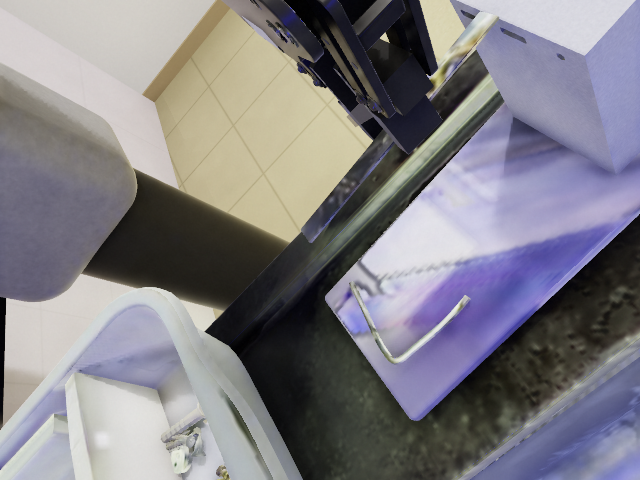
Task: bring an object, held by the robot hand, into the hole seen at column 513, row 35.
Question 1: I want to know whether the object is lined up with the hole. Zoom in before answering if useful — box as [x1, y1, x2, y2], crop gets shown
[430, 0, 580, 150]
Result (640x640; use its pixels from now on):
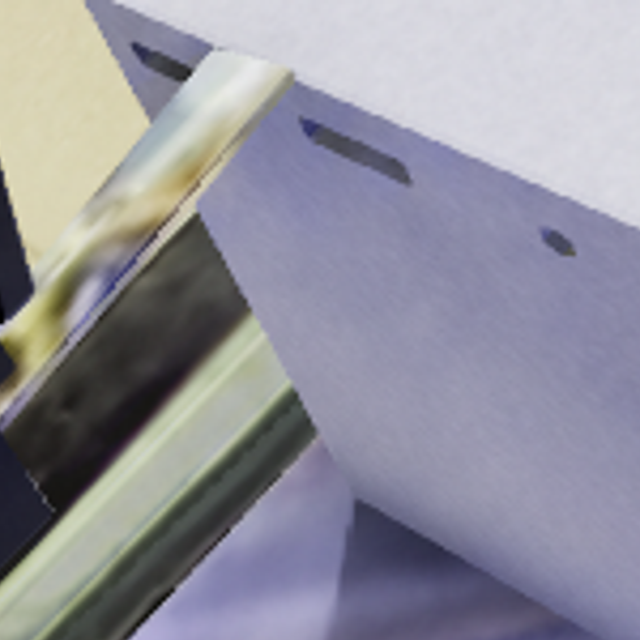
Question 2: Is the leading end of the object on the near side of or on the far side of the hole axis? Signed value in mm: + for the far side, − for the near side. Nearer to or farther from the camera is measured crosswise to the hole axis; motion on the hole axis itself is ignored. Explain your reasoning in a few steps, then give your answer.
Leading end at [256, 61], hole at [354, 151]
Gap along the axis ≈ 1.1 mm
Pushed straight in, it lands at [267, 49]
Its miss has a component of 19.7 px to the near side
Scale that way ≈ 5.11 px/mm
Offset = 19.7 / 5.11 = 3.9 mm
Answer: -3.9
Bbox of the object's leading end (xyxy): [215, 46, 299, 76]
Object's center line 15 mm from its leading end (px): [117, 229]
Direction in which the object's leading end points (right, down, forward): [0.63, -0.75, -0.19]
